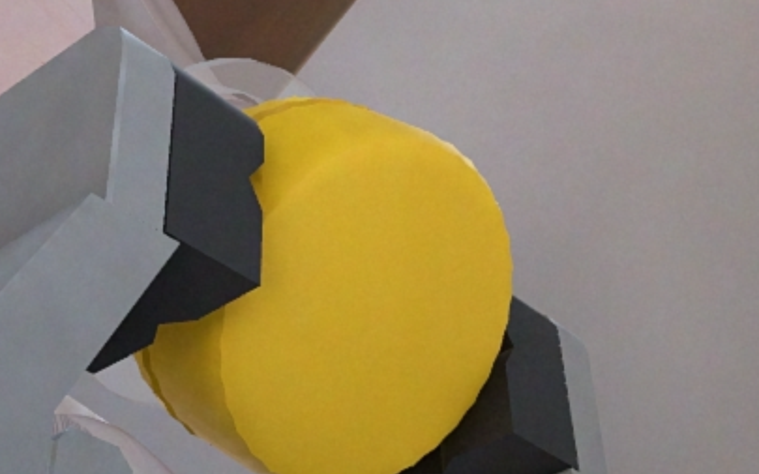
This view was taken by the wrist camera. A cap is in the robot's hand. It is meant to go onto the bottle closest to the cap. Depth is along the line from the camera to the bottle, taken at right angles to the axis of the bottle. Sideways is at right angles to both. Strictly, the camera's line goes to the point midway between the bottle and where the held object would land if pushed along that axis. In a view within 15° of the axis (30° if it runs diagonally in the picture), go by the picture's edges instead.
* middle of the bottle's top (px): (221, 238)
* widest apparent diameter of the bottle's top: 366 px
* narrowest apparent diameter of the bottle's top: 261 px
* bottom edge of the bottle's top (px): (138, 407)
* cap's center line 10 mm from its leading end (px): (348, 301)
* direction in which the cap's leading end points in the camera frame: [-0.61, -0.15, 0.78]
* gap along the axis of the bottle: 8.8 mm
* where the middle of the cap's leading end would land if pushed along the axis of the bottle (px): (221, 238)

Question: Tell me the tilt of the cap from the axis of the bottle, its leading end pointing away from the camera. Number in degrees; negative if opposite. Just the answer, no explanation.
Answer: 10
